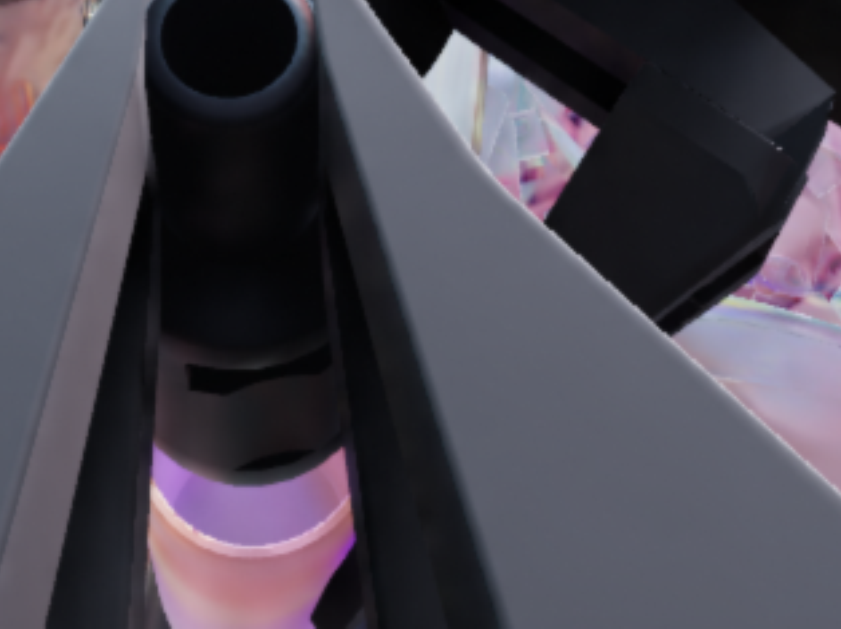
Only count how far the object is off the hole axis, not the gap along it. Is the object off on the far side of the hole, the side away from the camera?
No
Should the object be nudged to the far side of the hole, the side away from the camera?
Yes
